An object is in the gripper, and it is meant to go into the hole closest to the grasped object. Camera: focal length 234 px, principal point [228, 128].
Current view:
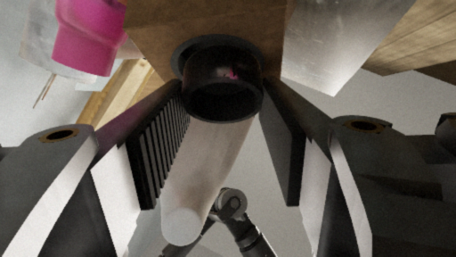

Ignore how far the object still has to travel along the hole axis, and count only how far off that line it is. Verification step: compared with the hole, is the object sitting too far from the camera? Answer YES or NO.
NO
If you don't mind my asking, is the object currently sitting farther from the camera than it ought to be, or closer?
closer
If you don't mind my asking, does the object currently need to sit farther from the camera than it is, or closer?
farther
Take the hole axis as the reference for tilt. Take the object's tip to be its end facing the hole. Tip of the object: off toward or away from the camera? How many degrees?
Away, 6°
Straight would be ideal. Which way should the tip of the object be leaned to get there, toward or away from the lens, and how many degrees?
Toward the lens, 6°
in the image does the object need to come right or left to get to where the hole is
left
